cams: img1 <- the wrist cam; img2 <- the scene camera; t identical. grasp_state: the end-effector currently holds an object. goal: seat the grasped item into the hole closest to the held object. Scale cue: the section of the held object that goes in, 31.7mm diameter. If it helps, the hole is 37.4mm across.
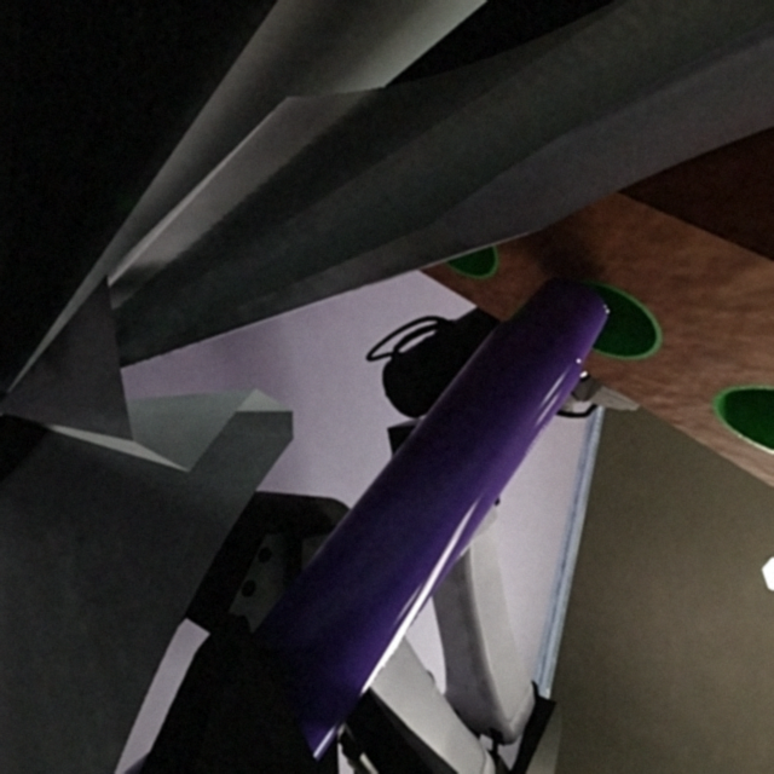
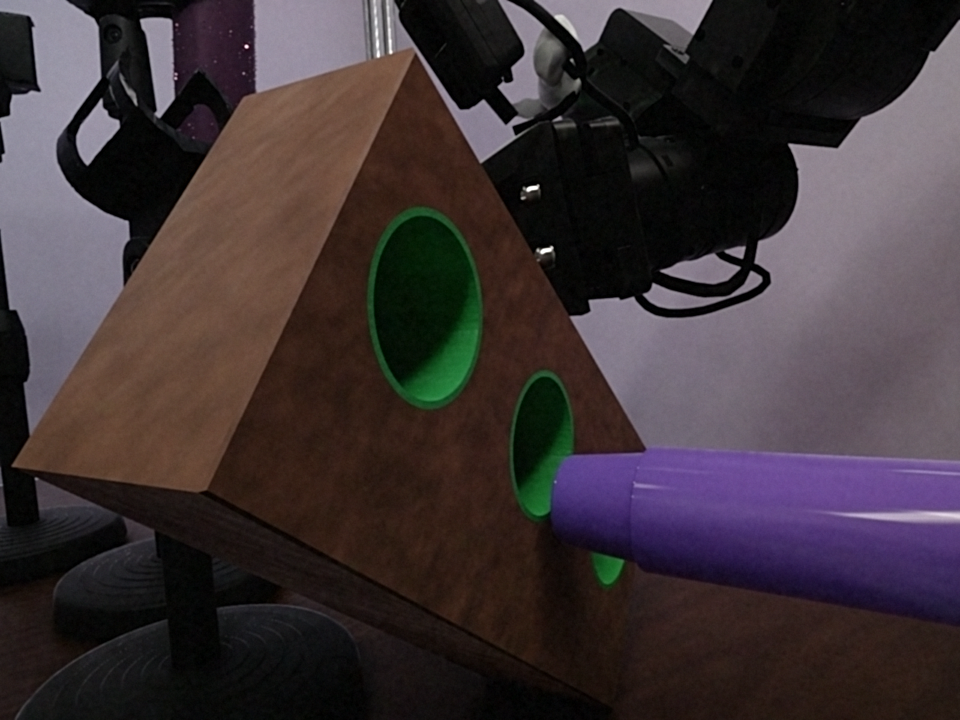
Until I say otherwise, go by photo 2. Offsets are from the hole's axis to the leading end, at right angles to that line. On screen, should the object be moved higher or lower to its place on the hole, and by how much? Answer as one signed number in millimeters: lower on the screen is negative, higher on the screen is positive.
+14.0 mm
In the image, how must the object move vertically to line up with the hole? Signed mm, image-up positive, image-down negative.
+14.0 mm
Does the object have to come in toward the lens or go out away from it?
in
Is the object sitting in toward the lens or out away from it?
out
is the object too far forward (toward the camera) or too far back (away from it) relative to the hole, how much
too far back, 5.8 mm
